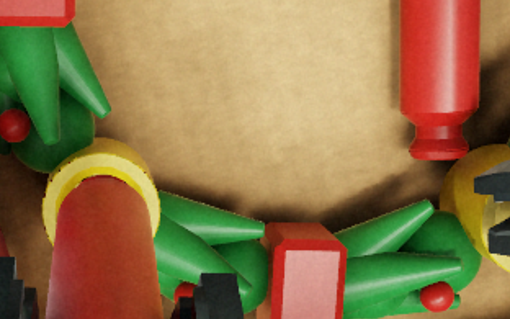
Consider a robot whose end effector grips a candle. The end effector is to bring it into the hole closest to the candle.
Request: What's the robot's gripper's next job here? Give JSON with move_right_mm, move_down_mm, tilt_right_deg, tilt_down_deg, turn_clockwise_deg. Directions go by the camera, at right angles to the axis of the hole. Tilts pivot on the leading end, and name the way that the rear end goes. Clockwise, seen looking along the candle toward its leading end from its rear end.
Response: {"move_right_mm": -0.2, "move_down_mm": 5.7, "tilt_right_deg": 0, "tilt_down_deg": -8, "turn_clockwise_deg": 0}
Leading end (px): (103, 204)
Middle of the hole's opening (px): (100, 211)
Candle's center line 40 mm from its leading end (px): (104, 288)
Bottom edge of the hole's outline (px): (100, 257)
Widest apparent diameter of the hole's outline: 92 px
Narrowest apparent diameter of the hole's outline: 89 px
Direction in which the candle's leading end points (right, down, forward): [0.05, -0.36, 0.93]
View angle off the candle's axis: 18 deg
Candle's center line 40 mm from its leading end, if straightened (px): (106, 251)
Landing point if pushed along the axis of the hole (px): (102, 183)
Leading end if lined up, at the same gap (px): (102, 236)
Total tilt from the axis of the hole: 8 deg
